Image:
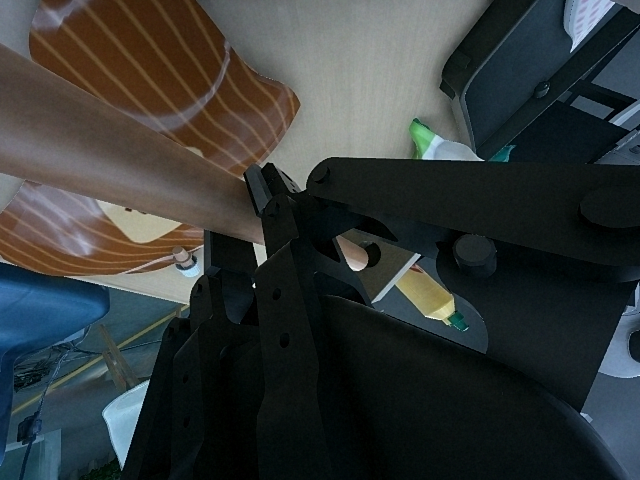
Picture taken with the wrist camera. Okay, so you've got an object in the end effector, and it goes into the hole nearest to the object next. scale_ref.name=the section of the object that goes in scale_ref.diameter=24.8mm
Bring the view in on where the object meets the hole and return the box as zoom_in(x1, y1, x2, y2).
zoom_in(320, 200, 420, 300)
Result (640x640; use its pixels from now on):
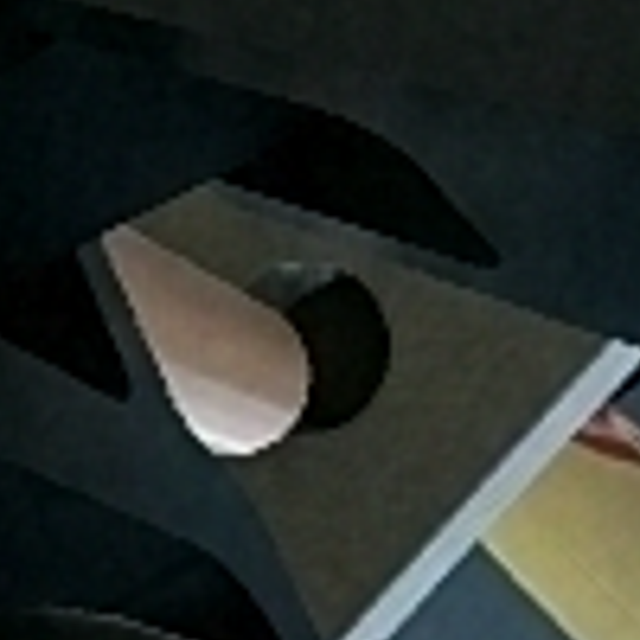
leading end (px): (237, 378)
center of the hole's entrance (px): (303, 346)
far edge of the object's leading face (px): (169, 364)
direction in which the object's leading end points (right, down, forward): [0.51, 0.23, 0.83]
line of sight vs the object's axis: 23 deg
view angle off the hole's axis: 19 deg
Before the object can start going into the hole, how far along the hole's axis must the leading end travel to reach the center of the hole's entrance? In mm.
Can't tell exactly from this far: roughly 7 to 32 mm. A closer look would settle it.
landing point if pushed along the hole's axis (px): (287, 386)
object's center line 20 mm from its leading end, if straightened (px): (187, 370)
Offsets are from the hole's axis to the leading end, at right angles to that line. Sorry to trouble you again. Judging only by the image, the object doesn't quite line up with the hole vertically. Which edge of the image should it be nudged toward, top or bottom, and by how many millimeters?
Top, 7.3 mm
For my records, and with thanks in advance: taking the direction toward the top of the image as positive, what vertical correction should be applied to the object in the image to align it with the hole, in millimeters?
+7.3 mm
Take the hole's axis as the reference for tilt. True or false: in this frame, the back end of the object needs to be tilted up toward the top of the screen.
False
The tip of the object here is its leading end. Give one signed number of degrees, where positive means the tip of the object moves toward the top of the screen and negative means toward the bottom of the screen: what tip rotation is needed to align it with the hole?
5
